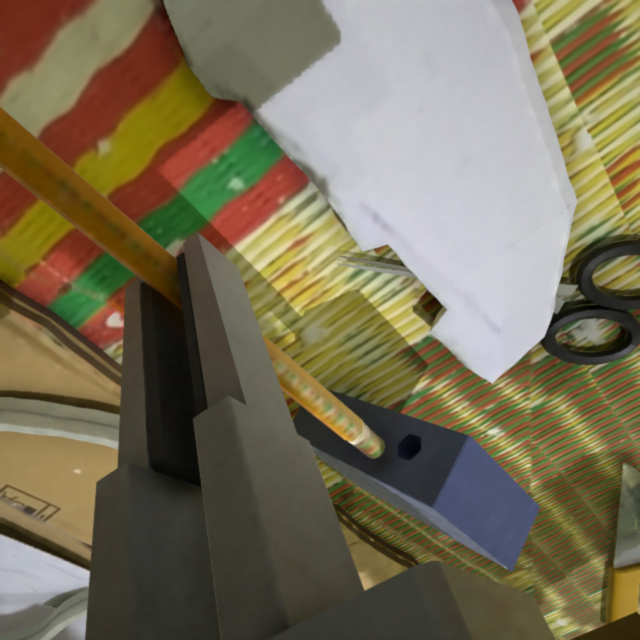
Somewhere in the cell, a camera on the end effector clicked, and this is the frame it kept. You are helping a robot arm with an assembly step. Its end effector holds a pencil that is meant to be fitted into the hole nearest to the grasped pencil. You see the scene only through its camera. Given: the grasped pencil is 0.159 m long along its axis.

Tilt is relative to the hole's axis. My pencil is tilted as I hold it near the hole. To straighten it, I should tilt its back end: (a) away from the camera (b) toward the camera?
a
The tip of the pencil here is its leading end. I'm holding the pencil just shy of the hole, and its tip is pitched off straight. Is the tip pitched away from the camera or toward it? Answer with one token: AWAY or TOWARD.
AWAY
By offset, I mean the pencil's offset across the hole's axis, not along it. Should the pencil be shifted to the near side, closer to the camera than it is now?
Yes
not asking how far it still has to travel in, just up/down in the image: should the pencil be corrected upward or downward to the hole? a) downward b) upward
b
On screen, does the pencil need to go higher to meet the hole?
Yes
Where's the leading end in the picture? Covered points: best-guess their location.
(377, 449)
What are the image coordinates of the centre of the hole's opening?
(409, 447)
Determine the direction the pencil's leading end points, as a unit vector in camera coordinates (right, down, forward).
[0.58, 0.57, 0.58]
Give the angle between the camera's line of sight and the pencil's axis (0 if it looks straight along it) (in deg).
39.9 degrees
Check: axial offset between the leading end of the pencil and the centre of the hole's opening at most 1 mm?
no
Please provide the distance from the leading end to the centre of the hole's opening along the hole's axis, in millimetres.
3.5 mm
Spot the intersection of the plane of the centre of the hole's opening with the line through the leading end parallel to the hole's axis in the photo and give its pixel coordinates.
(383, 454)
